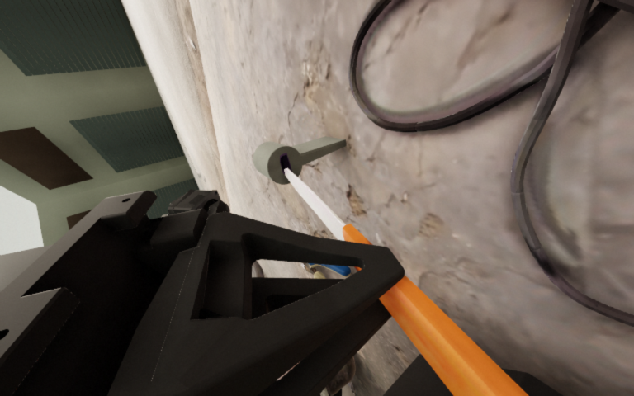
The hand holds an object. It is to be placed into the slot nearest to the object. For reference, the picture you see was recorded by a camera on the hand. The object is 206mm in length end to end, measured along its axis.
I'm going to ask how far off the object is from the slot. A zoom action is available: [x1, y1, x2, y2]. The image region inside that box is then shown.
[250, 110, 350, 210]
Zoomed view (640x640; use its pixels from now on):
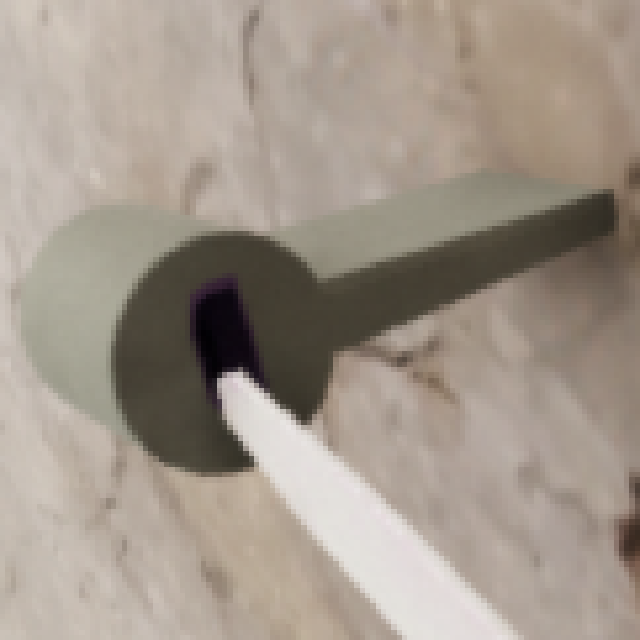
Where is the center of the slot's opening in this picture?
[229, 357]
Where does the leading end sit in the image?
[225, 397]
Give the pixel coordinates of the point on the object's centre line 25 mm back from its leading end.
[288, 467]
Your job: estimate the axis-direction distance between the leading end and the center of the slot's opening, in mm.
3 mm
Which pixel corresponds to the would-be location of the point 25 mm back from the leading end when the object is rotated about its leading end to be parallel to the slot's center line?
[312, 439]
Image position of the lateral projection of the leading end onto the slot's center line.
[239, 361]
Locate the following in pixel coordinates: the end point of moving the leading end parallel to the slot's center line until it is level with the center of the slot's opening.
[215, 393]
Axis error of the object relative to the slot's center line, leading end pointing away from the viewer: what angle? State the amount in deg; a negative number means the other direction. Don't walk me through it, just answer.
3
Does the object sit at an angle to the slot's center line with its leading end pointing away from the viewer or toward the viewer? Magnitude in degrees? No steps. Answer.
away, 3°
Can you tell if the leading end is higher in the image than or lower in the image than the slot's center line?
lower
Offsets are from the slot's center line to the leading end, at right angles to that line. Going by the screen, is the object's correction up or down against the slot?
The correction is up on the screen.
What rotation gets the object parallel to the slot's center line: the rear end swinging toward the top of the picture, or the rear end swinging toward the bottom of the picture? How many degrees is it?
up, 10°
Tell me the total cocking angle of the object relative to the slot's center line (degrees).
11°
